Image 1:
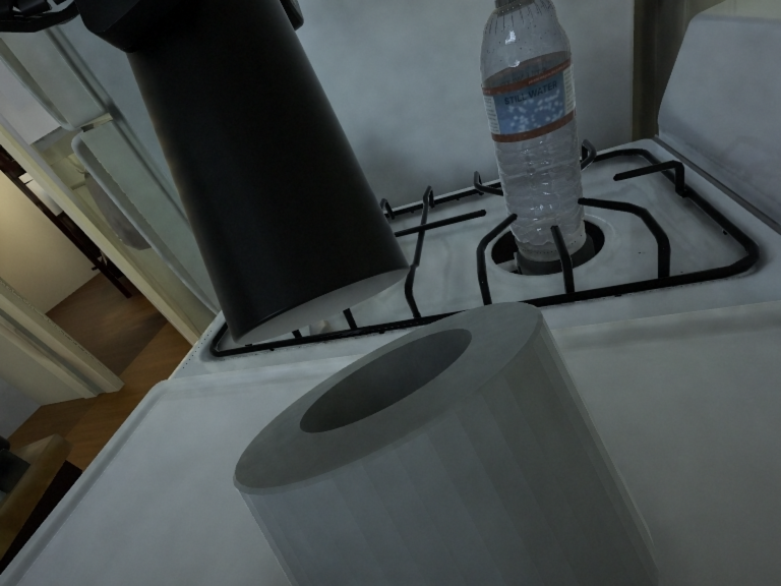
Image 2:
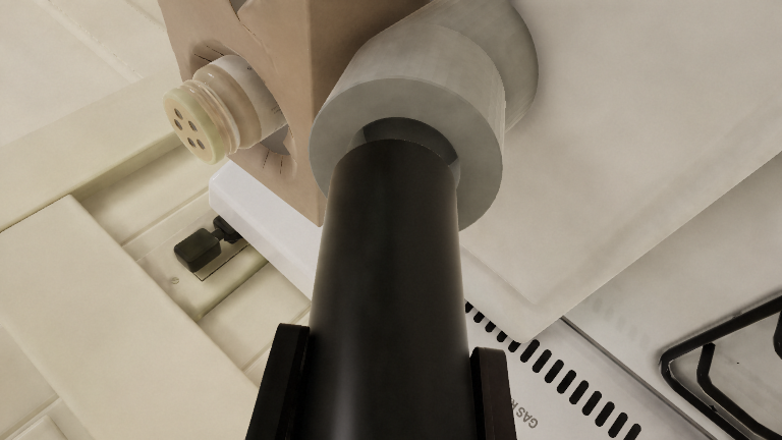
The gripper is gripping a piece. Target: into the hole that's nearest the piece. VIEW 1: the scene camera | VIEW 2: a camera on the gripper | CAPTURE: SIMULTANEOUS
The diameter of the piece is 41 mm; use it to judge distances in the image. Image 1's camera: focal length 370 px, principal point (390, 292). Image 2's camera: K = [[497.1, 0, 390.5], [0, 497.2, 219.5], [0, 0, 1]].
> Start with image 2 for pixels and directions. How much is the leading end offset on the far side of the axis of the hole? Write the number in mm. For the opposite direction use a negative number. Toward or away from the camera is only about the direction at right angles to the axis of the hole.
-5
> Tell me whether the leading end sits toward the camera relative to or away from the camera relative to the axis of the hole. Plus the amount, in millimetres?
toward, 5 mm
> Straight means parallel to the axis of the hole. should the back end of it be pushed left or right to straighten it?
left
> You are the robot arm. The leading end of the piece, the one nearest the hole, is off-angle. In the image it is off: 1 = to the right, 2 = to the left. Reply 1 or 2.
2
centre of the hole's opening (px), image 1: (385, 374)
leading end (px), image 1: (328, 309)
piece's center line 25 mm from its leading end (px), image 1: (285, 210)
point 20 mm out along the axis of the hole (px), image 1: (343, 295)
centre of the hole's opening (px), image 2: (401, 169)
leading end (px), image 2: (392, 190)
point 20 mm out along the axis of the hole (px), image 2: (391, 203)
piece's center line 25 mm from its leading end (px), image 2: (390, 245)
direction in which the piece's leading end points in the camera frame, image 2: [0.03, -0.68, 0.73]
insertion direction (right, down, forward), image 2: [0.19, -0.64, 0.74]
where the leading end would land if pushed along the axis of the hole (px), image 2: (402, 158)
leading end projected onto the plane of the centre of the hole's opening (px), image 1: (367, 382)
